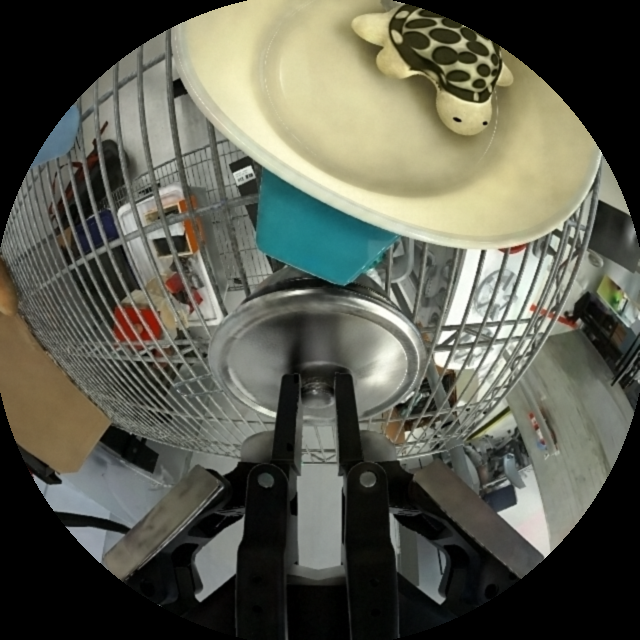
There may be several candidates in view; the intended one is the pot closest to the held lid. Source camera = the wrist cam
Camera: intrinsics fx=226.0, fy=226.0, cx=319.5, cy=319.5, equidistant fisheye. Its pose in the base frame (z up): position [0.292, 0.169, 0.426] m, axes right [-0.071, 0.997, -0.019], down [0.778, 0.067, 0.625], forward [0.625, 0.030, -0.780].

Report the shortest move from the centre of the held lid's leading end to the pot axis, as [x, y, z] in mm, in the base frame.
[5.7, 0.7, 0.0]
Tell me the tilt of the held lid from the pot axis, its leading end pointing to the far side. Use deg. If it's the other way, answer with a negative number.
-1.8
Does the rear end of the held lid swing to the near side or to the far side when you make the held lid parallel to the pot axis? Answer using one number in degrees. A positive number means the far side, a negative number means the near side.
-1.8
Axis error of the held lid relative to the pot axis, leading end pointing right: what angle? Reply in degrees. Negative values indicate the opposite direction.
-0.9
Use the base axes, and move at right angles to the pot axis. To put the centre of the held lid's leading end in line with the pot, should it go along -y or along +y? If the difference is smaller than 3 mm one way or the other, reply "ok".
ok
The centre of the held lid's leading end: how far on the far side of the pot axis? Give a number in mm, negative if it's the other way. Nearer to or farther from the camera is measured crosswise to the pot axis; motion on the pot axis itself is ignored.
-5.7
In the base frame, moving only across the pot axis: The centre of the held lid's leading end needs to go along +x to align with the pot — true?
yes
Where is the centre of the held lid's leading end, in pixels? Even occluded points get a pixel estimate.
[317, 380]
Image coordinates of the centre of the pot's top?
[318, 364]
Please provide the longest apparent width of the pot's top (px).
190 px
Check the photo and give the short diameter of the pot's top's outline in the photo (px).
131 px
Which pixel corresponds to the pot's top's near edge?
[321, 276]
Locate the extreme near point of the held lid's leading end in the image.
[320, 285]
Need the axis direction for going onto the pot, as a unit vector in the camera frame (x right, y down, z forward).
[0.02, -0.62, 0.78]
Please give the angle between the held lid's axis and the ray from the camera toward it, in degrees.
55.9°
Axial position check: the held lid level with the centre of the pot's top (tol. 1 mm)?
no
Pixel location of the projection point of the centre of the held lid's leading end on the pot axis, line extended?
[318, 387]
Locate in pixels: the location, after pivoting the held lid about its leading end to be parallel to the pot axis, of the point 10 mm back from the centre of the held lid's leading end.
[316, 399]
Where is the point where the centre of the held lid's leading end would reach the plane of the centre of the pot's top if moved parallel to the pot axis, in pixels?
[318, 356]
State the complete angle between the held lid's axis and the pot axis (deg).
2.0°
